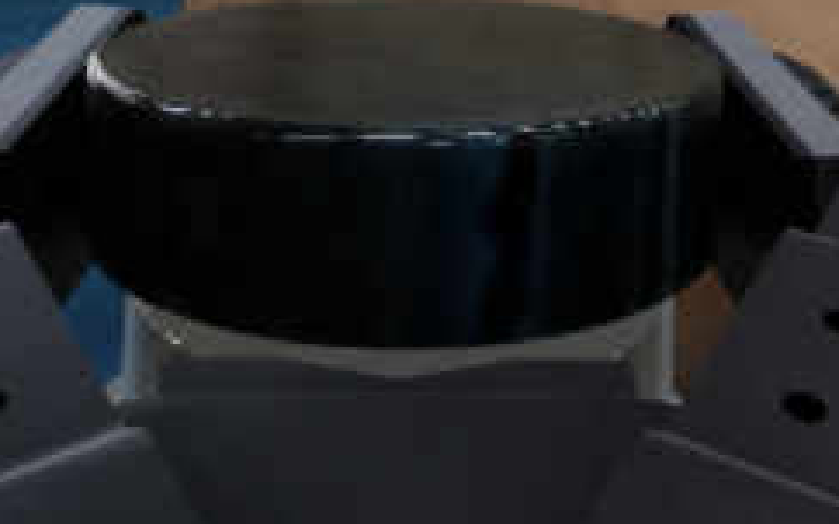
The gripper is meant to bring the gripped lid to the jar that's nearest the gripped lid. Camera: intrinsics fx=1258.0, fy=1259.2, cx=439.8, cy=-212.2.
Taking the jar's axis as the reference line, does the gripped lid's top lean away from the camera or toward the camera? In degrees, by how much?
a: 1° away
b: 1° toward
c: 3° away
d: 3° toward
c
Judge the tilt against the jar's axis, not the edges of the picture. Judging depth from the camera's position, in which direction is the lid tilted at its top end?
Away from the camera's position
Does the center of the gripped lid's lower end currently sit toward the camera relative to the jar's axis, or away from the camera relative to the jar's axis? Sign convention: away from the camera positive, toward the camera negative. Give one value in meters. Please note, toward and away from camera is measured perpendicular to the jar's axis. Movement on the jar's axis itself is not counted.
-0.0033
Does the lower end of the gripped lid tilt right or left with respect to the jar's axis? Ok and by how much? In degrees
right, 1°
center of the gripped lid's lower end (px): (403, 211)
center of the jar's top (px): (402, 254)
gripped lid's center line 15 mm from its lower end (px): (406, 68)
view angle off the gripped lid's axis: 71°
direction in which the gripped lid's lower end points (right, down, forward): [-0.02, 1.00, 0.01]
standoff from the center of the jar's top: 0.0060 m
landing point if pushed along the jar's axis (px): (401, 267)
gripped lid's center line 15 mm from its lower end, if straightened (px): (409, 70)
